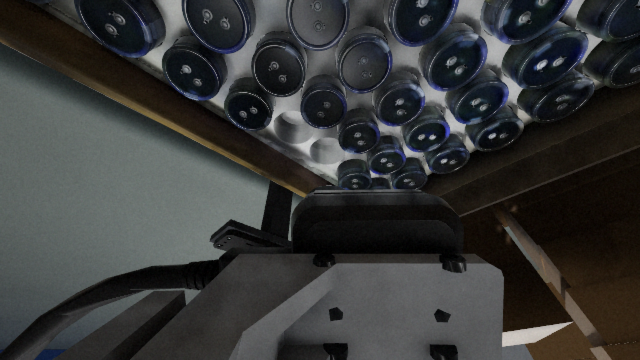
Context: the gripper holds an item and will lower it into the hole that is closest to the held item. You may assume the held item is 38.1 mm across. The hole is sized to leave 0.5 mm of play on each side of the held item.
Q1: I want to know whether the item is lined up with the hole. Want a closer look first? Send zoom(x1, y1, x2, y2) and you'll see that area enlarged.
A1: zoom(260, 110, 400, 250)
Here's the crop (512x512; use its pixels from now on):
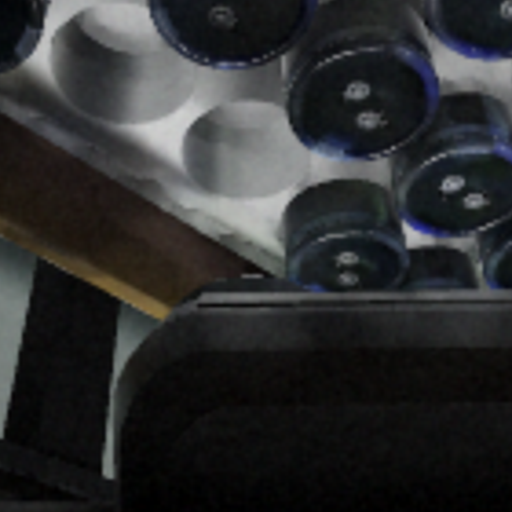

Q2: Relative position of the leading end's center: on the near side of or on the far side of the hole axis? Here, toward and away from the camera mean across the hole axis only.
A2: Near side

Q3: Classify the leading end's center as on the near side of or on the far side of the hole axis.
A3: Near side

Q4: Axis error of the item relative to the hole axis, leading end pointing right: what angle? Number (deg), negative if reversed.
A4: +1

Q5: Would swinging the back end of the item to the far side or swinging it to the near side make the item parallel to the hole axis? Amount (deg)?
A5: Near side, 4°
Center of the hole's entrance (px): (247, 154)
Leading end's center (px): (251, 319)
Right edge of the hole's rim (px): (314, 152)
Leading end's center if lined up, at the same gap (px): (251, 343)
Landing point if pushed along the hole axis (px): (246, 129)
